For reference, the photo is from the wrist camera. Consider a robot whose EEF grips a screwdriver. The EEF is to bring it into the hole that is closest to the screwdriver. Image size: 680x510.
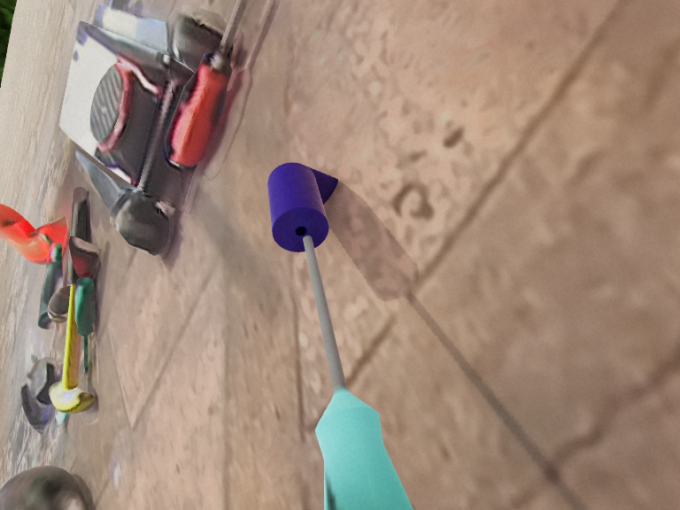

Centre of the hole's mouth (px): [301, 231]
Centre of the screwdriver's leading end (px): [307, 239]
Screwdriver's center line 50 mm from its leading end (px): [321, 303]
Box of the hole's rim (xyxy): [295, 226, 307, 235]
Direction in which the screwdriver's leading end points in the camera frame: [-0.20, -0.63, 0.75]

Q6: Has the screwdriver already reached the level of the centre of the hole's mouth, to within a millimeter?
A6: No
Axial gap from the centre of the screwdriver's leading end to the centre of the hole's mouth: 8 mm
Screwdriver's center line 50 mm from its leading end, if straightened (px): [321, 306]
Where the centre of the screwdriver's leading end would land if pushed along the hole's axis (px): [305, 230]
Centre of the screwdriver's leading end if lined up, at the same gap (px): [302, 240]

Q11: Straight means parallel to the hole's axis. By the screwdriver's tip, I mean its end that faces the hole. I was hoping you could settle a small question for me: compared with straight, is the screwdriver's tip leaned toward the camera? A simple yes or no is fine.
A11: No

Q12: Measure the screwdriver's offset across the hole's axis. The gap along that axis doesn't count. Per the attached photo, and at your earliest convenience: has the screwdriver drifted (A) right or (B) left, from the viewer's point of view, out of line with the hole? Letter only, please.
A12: A

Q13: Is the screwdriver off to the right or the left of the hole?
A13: It's off to the right.
